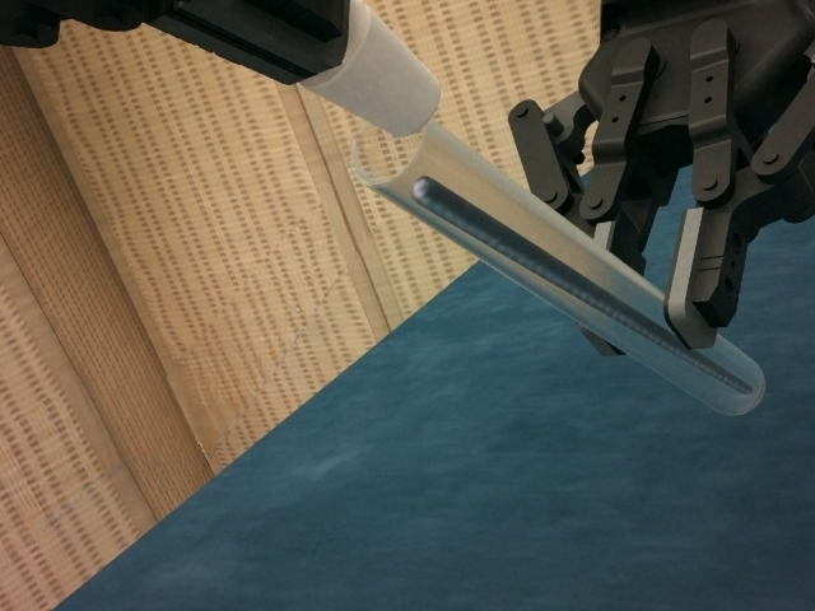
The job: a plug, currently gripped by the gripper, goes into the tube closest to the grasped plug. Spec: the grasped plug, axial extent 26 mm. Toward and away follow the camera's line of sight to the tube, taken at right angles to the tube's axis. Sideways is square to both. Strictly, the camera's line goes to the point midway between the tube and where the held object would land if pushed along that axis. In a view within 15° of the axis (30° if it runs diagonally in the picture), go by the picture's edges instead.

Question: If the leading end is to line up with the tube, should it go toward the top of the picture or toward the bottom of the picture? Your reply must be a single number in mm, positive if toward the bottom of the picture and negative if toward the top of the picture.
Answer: 10
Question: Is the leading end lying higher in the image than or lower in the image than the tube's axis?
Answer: higher
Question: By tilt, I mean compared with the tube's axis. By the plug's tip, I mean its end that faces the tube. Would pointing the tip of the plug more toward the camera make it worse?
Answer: Yes
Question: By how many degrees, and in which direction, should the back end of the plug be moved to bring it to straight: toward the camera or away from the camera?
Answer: 9°, toward the camera
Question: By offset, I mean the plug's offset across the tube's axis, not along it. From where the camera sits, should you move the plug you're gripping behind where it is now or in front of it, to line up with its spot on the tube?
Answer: Behind
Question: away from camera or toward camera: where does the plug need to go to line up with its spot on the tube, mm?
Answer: away from camera, 7 mm
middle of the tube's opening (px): (385, 143)
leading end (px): (415, 107)
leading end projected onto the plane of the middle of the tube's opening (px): (430, 118)
